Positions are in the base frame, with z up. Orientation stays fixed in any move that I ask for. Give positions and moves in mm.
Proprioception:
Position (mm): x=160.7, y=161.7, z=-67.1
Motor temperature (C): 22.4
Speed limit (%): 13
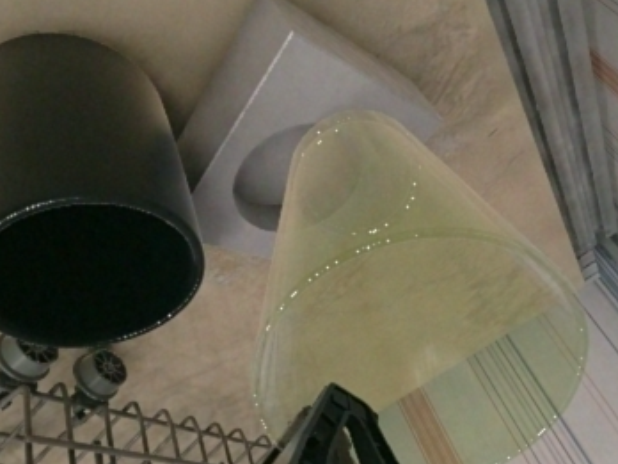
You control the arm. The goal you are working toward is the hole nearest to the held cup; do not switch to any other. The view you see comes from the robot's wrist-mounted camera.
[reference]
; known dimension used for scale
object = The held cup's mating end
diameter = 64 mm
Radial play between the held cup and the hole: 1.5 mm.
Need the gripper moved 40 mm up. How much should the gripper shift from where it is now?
x=0.0, y=0.0, z=40.0
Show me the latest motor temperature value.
22.4 C
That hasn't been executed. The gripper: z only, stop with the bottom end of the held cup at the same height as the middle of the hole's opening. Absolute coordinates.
x=160.7, y=161.7, z=-89.2
